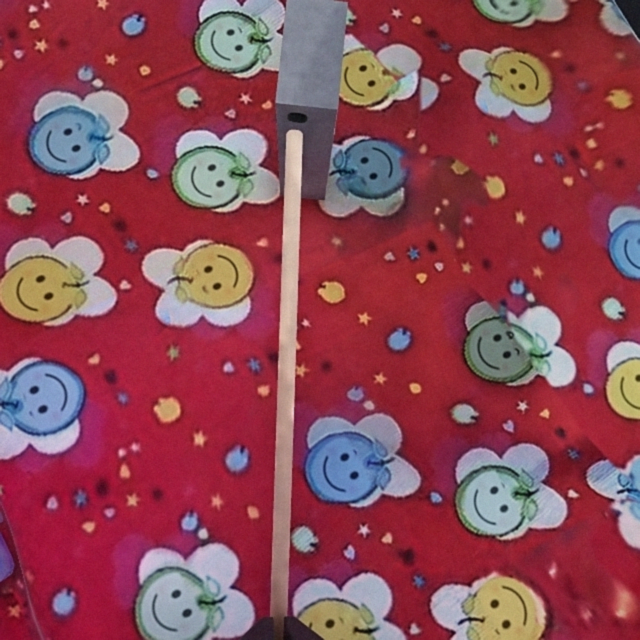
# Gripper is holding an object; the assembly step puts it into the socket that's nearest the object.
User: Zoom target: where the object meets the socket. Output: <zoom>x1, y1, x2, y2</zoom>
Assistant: <zoom>210, 90, 360, 240</zoom>
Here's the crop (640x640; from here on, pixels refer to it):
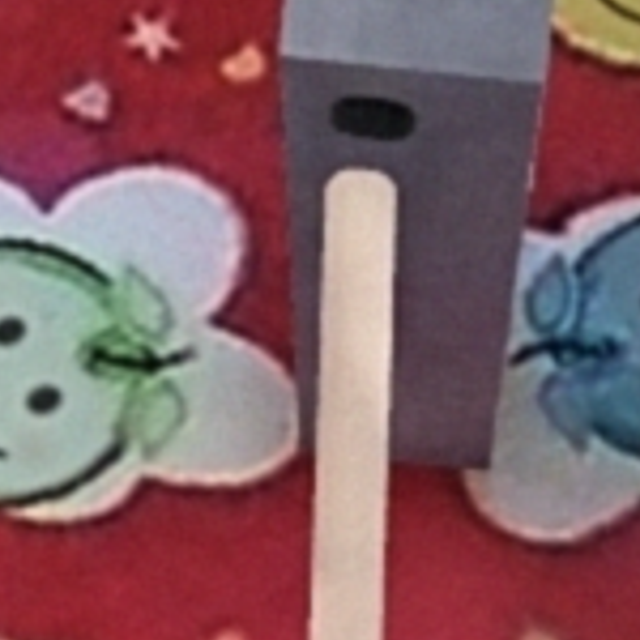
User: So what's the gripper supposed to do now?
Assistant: Swing the object's rear end 4° left, pivoting on its leading end. Shift the object 2.3 mm farther from the camera. Then push it straight in.
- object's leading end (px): (360, 183)
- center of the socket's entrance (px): (372, 118)
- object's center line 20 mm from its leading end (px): (351, 464)
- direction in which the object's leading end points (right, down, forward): [0.02, -0.98, 0.18]
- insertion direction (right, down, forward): [0.09, -0.98, 0.18]
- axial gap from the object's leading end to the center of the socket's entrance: 6.0 mm
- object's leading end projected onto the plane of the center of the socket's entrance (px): (369, 101)
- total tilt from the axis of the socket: 4°
